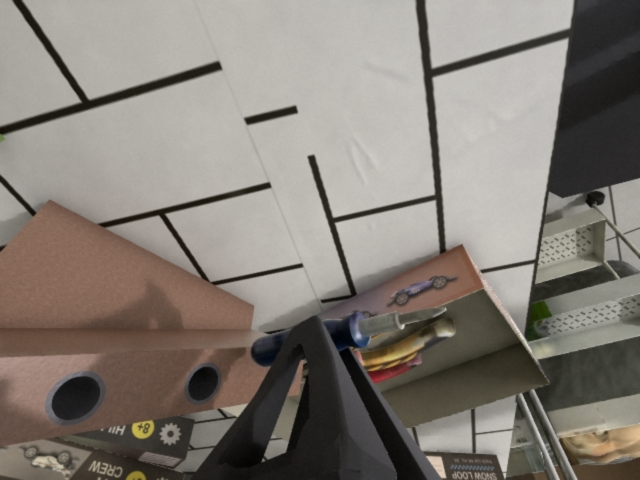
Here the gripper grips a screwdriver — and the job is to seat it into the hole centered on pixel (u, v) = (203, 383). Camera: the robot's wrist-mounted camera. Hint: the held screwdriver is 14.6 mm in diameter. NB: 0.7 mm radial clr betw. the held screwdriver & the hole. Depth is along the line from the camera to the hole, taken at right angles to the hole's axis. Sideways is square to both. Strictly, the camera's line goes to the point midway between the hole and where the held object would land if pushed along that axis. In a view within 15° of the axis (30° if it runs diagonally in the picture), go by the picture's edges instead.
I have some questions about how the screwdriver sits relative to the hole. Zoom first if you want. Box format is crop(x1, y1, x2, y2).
crop(170, 280, 310, 420)
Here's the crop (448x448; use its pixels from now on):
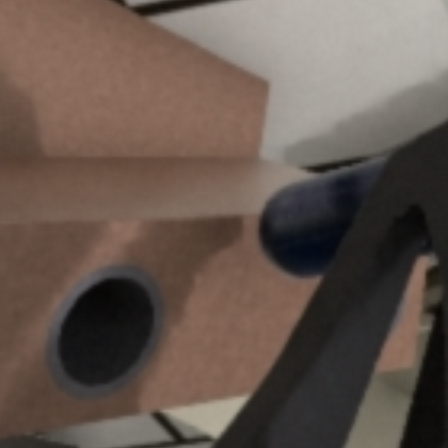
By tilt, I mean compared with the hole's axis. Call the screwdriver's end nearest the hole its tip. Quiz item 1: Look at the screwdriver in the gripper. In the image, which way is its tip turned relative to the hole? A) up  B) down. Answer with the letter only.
B
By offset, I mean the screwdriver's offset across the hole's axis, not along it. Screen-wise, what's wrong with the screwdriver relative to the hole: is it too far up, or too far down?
It's too far up on the screen.
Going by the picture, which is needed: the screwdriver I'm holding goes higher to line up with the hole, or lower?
lower
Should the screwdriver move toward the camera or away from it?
toward
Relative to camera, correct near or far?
Near
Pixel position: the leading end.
(281, 234)
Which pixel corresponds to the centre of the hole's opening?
(107, 331)
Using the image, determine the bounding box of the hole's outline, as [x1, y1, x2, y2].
[58, 277, 153, 385]
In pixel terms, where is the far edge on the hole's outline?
(146, 345)
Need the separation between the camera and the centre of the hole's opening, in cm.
20.3 cm
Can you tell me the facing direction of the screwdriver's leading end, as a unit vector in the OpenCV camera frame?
[-0.73, 0.33, 0.60]
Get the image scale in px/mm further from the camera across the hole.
5.4
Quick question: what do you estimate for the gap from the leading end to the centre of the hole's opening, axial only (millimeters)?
15.6
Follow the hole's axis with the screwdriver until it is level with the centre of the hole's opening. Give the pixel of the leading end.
(221, 213)
